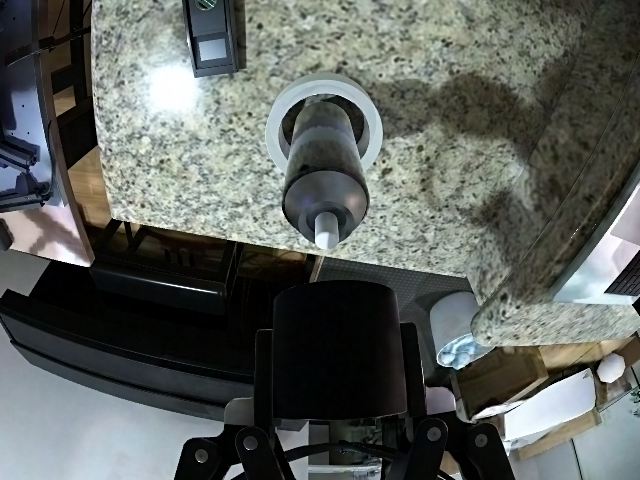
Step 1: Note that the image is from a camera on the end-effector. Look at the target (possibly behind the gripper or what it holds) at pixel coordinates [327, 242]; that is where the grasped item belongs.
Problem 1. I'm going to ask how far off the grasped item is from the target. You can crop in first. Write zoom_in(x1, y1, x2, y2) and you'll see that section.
zoom_in(230, 190, 450, 410)
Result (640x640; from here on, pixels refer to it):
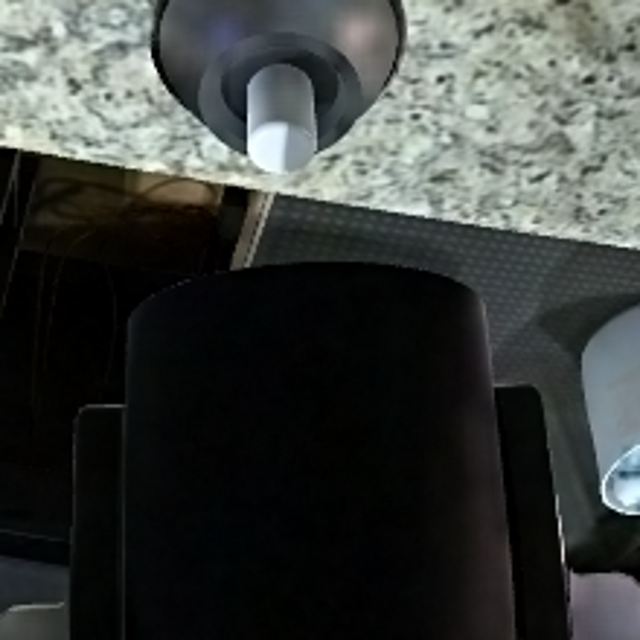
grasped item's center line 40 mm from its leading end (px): (317, 608)
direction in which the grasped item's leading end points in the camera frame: [-0.02, -0.87, 0.49]
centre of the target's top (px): (282, 151)
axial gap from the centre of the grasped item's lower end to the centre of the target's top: 36.1 mm
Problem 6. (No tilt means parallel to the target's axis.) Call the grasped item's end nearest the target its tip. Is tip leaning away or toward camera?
toward
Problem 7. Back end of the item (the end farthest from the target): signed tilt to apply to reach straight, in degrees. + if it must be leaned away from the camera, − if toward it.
-19°
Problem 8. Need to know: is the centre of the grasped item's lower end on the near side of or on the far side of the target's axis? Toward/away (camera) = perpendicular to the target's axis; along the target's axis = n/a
far side
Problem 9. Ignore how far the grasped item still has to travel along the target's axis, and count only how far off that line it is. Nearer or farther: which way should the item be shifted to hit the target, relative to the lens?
Nearer
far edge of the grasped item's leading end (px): (307, 373)
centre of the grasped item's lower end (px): (306, 327)
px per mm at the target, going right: 5.9
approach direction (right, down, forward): [-0.01, -0.66, 0.75]
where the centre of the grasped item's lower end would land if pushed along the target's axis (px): (298, 159)
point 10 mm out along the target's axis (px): (283, 192)
